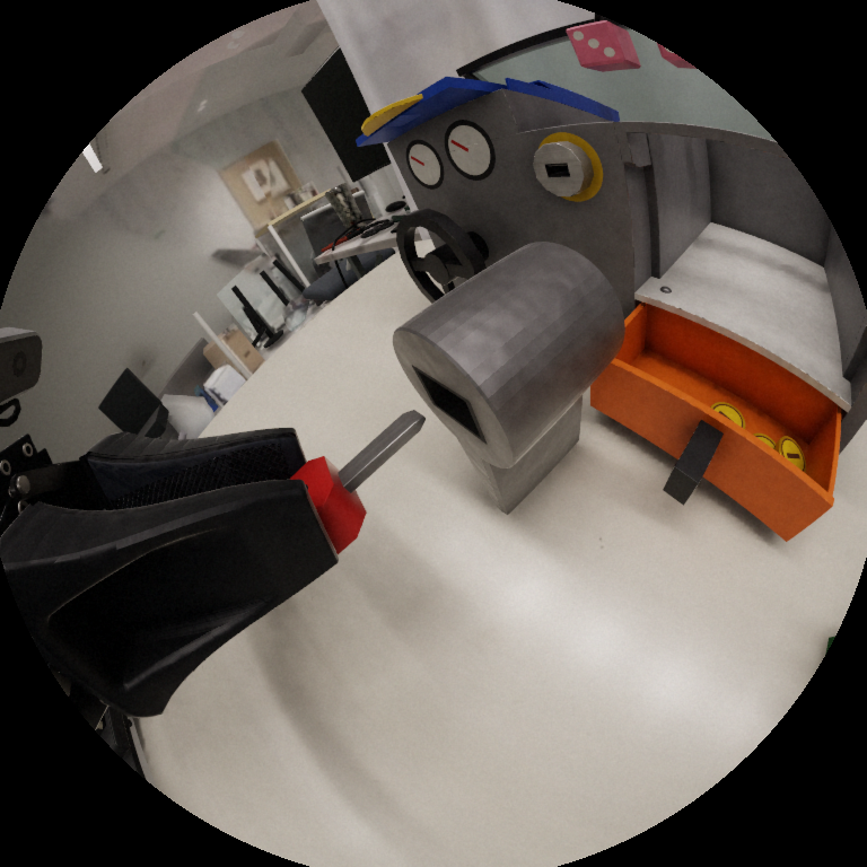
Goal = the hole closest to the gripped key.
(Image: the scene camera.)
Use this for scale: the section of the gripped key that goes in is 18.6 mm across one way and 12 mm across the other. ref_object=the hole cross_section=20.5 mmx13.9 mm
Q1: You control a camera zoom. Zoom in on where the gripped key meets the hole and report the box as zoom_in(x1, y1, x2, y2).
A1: zoom_in(250, 280, 530, 560)
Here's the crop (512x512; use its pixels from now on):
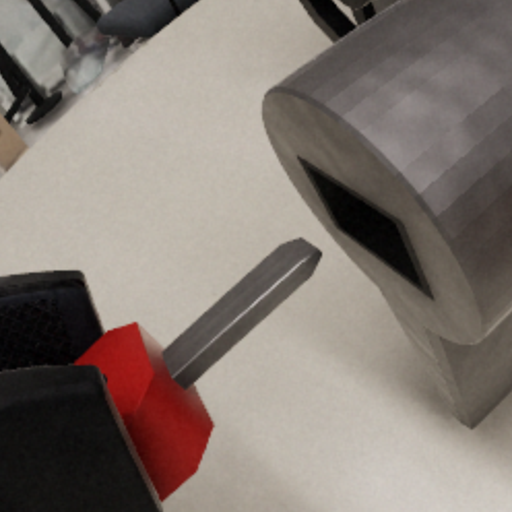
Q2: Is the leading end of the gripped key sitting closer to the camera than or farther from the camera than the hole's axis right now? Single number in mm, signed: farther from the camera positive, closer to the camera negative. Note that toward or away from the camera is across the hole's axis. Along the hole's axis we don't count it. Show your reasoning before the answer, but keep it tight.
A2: Leading end at (312, 245), hole at (363, 225)
Gap along the axis ≈ 7.3 mm
Pushed straight in, it lands at (351, 212)
Its miss has a component of 0.8 px farther from the camera
Scale that way ≈ 1.81 px/mm
Offset = 0.8 / 1.81 = 0.4 mm
Answer: 0.4
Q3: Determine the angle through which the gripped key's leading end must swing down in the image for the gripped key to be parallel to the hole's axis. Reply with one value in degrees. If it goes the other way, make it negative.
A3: 1
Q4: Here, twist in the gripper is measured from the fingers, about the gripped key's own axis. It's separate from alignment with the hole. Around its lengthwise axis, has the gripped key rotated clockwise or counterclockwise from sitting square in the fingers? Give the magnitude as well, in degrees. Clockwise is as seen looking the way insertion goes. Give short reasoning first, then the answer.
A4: Across its leading end, its midline runs from (307, 239) to (316, 250)
Square in the fingers, that would run from (307, 239) to (316, 250)
So it's rolled about 0°
Answer: 0 degrees
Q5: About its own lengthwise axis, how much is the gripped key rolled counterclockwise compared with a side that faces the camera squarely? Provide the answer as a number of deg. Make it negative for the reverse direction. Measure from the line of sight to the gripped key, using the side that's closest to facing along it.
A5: -28
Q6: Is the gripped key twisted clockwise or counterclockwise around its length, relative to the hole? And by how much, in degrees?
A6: Counterclockwise, 14 degrees
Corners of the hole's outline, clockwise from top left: (306, 165), (395, 222), (423, 289), (340, 227)
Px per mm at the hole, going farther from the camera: 1.8
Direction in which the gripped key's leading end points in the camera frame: [0.73, -0.67, 0.13]
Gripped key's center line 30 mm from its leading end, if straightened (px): (148, 386)
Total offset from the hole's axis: 2.6 mm
